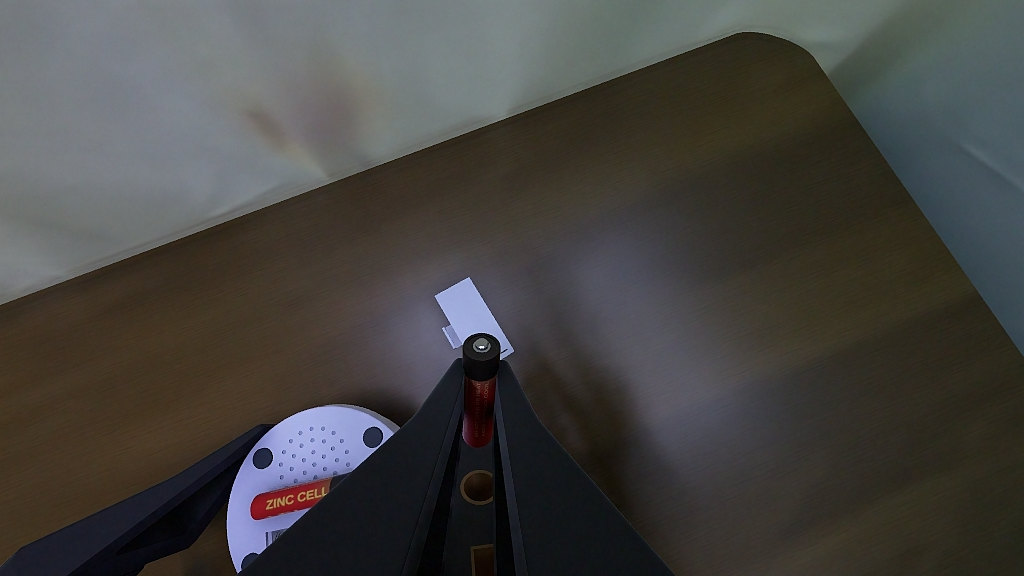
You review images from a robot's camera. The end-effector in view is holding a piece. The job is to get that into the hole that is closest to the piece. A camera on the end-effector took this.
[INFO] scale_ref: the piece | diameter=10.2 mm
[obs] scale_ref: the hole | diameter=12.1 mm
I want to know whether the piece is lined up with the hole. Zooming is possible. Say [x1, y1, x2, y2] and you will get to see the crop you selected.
[290, 296, 570, 576]
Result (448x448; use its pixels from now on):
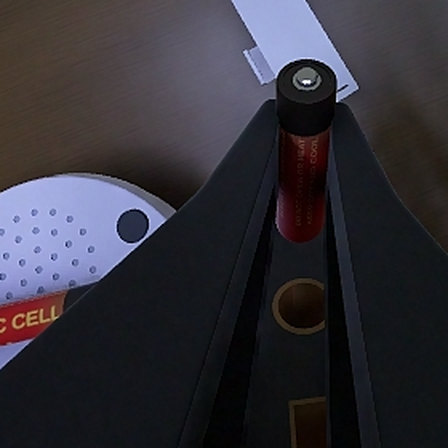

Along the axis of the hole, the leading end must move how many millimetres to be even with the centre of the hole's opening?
28.3 mm

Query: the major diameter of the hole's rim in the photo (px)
52 px

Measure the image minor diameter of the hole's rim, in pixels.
46 px

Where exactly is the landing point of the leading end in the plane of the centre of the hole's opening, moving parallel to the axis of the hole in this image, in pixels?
(294, 316)

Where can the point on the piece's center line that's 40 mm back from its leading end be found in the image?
(306, 92)

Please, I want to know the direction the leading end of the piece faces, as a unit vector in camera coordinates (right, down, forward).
[-0.08, 0.79, 0.61]

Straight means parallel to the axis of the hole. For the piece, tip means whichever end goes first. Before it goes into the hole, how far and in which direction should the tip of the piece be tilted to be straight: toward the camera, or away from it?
15° toward the camera

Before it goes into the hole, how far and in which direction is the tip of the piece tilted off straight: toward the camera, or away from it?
15° away from the camera

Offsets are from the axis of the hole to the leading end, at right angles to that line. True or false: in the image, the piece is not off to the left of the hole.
False

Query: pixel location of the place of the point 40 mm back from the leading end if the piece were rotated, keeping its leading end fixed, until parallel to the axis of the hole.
(311, 54)

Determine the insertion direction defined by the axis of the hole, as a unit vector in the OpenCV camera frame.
[-0.09, 0.92, 0.37]

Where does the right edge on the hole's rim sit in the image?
(329, 305)

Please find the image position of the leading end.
(300, 221)

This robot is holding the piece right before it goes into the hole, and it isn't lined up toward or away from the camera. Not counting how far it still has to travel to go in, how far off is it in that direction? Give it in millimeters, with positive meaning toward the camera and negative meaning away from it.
+3.0 mm
